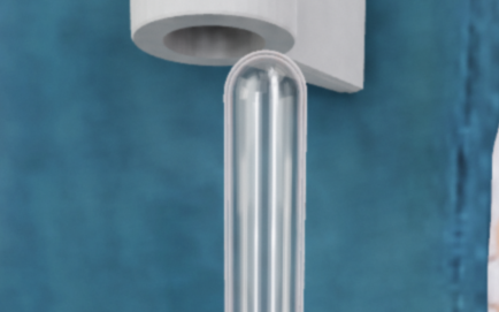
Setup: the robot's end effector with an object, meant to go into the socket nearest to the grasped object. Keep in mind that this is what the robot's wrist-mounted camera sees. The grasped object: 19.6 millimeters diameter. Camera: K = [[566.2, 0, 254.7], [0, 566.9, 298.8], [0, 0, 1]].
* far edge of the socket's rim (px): (216, 58)
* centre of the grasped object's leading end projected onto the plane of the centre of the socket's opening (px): (265, 41)
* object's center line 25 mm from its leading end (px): (265, 161)
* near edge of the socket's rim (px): (212, 25)
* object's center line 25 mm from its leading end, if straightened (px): (265, 161)

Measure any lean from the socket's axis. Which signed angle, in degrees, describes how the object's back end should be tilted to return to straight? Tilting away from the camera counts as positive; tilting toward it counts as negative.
-2°
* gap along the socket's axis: 2 mm
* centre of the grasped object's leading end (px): (265, 51)

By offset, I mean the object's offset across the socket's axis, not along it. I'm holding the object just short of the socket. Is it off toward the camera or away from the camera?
It's off toward the camera.

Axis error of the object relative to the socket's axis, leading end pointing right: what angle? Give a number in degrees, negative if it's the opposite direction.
0
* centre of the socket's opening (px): (214, 43)
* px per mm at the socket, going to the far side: 1.4
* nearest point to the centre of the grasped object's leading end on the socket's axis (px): (214, 54)

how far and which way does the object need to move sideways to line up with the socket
12 mm left
